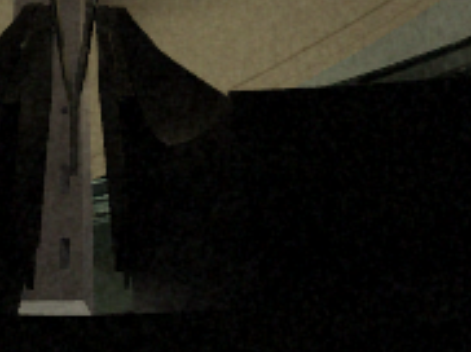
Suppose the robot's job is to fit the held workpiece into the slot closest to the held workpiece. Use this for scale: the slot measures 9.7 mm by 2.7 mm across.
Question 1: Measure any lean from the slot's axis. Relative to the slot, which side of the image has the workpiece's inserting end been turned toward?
Left
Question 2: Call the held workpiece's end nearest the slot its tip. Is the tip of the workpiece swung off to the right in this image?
No.
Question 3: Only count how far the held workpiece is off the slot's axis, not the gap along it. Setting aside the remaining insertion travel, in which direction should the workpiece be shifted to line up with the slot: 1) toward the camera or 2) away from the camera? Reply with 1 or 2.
2
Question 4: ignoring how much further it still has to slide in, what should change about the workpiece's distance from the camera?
make it farther
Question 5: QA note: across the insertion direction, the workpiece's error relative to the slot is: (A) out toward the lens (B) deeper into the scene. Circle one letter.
A
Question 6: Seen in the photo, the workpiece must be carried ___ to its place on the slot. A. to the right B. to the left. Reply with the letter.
B
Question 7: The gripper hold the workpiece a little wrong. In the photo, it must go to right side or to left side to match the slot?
Left side
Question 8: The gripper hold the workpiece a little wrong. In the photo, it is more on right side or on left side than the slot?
Right side
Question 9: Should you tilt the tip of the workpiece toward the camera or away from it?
away
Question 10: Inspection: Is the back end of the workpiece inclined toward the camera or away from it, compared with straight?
The back end is inclined 8° away from the camera.
